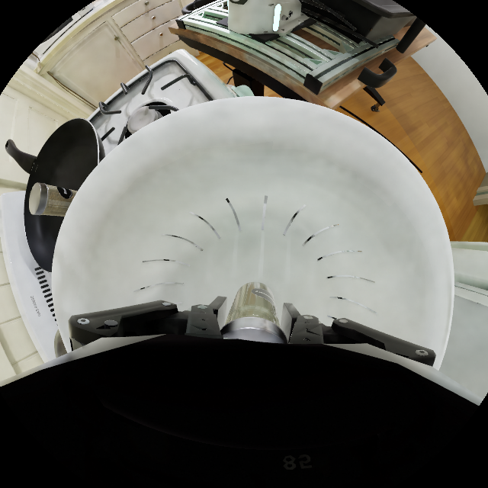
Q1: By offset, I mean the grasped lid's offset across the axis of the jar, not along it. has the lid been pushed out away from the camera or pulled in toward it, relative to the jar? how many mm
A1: pulled in toward the camera, 4 mm
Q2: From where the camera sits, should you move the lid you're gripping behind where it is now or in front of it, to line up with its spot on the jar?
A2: Behind
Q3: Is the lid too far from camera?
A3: No
